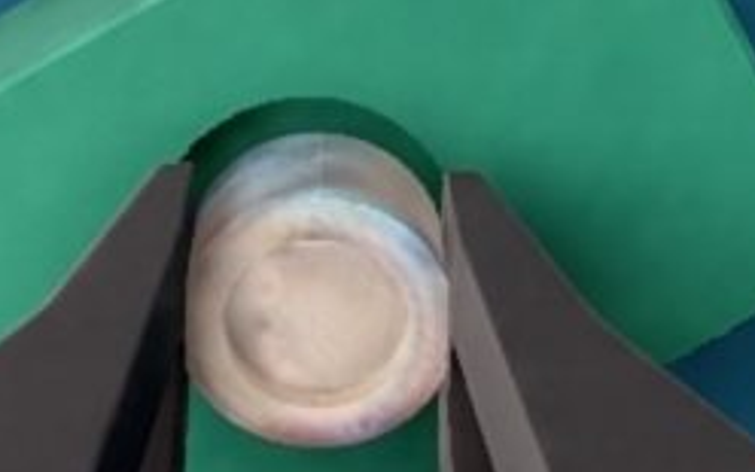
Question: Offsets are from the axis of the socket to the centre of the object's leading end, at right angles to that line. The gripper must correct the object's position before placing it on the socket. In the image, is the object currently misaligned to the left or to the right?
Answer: To the right
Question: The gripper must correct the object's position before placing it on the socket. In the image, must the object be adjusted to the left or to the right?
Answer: To the left
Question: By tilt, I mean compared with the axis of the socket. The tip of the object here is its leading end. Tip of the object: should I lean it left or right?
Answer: Left.
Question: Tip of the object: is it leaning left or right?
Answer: Right.
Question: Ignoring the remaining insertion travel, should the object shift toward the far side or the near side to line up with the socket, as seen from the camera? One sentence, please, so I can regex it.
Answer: It should shift toward the far side.
